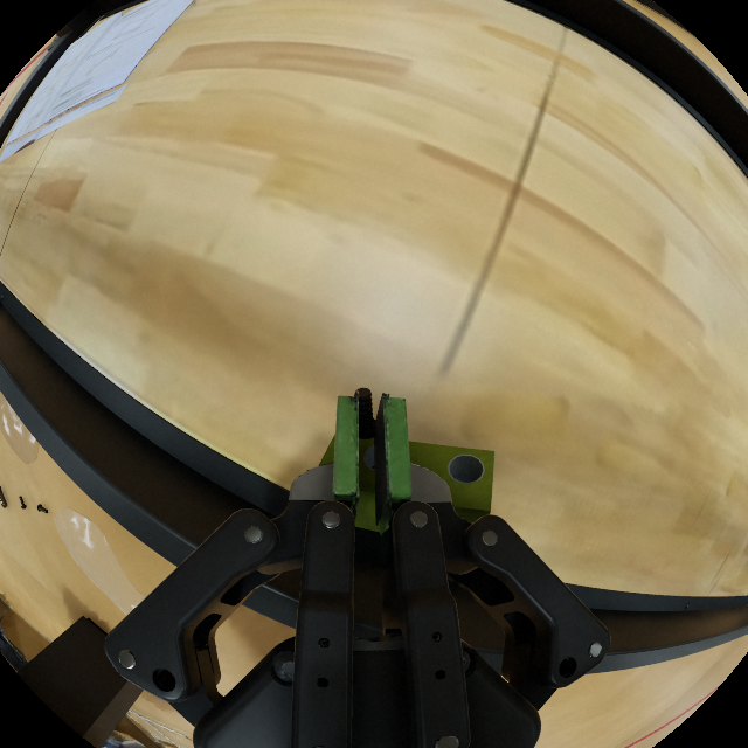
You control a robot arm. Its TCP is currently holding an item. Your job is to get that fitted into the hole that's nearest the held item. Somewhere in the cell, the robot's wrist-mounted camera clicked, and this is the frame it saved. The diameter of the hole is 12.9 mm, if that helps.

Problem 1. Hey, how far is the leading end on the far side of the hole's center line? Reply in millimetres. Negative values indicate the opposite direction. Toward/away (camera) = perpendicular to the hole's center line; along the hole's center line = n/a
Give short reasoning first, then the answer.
Leading end at (365, 433), hole at (381, 456)
Gap along the axis ≈ 11.5 mm
Pushed straight in, it lands at (369, 453)
Its miss has a component of 5.1 px farther from the camera
Scale that way ≈ 1.94 px/mm
Offset = 5.1 / 1.94 = 2.6 mm
Answer: 2.6
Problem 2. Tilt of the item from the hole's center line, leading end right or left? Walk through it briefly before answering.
Leading end at (365, 433)
10 mm back along its center line: (364, 413)
If it were straight, that would be at (362, 413)
The difference has a component of 2.2 px right
At about 2.87 px/mm, that's 2.2 / 2.87 = 0.8 mm
Its tail end leans asin(0.8 / 10) = 5° that way, so its leading end points left
Answer: Left
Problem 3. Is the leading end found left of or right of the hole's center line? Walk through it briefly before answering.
Leading end at (365, 433), hole at (381, 456)
Gap along the axis ≈ 11.5 mm
Pushed straight in, it lands at (369, 453)
Its miss has a component of 10.8 px left
Scale that way ≈ 2.56 px/mm
Offset = 10.8 / 2.56 = 4.2 mm
Answer: Left
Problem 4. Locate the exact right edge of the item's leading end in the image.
(378, 432)
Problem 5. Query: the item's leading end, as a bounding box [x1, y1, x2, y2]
[353, 424, 378, 442]
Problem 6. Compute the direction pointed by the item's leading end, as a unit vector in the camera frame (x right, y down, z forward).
[0.03, 0.82, 0.57]
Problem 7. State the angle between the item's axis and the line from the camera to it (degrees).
45°
